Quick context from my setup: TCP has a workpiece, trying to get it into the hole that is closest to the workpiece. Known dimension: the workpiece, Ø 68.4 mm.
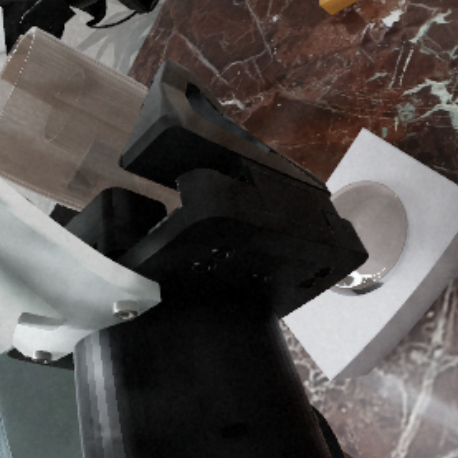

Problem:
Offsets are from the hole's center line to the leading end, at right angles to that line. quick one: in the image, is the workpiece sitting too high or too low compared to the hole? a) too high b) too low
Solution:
a
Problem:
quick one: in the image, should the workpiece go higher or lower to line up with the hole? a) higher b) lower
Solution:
b
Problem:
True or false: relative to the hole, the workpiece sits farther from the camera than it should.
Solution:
False
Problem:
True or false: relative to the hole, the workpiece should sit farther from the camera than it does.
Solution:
True
